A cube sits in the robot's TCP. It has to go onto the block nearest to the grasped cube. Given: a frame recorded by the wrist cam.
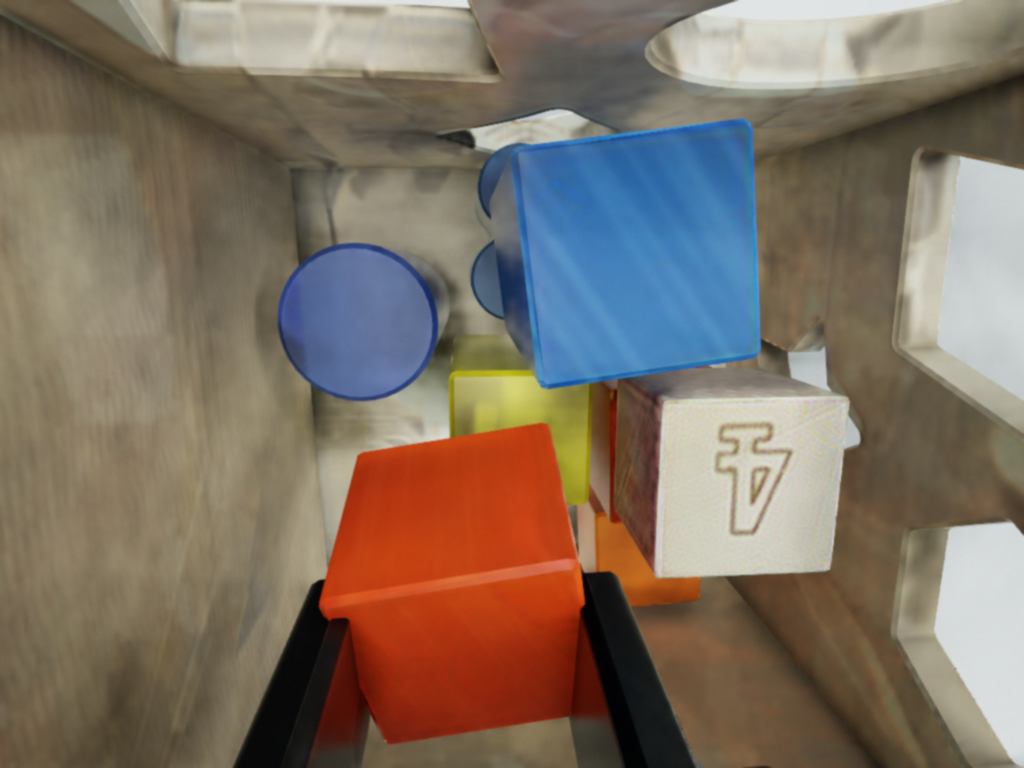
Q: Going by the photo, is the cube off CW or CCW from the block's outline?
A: It's off 11° CCW.
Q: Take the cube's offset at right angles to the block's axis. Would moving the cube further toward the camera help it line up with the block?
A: Yes
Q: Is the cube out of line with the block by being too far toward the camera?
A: No
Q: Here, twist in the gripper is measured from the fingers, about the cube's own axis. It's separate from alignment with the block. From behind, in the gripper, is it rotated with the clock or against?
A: against
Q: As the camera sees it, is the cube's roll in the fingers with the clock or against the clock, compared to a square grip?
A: against the clock
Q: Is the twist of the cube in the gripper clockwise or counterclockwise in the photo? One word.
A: counterclockwise
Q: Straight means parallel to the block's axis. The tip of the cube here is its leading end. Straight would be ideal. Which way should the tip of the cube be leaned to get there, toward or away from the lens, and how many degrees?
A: Away from the lens, 18°
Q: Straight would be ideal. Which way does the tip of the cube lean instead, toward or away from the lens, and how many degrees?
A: Toward the lens, 18°
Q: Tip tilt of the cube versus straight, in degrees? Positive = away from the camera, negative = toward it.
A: -18°
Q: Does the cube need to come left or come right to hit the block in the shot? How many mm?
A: Right, 10.7 mm
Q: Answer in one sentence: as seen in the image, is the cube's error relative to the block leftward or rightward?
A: Its error is leftward.
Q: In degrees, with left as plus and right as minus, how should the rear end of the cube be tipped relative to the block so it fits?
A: -3°
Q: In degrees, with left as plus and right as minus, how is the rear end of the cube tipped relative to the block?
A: +3°
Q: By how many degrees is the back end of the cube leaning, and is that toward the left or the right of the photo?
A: 3°, toward the left.
